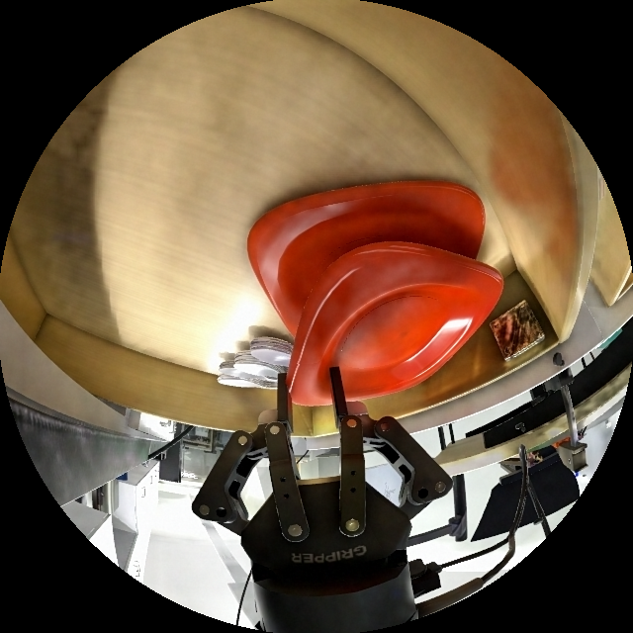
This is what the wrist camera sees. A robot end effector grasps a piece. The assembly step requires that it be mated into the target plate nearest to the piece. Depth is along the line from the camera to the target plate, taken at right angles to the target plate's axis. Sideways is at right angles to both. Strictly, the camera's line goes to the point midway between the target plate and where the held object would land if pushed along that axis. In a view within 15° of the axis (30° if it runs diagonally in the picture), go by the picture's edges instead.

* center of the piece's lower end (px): [394, 336]
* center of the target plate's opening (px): [378, 293]
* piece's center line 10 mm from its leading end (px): [400, 347]
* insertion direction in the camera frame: [-0.05, -0.81, 0.58]
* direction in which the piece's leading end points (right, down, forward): [-0.22, -0.72, 0.66]
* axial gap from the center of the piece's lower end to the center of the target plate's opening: 28.1 mm
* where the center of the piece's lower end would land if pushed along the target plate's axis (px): [385, 305]
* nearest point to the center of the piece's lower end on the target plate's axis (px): [387, 326]
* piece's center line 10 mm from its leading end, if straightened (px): [397, 349]
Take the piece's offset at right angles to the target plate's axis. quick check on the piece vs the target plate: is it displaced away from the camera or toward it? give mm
away from the camera, 17.3 mm
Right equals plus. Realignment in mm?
-2.3 mm
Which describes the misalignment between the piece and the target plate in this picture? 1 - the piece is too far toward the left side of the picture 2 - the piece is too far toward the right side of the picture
2
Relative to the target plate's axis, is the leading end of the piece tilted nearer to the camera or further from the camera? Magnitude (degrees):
2° further
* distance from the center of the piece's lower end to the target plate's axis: 17.5 mm
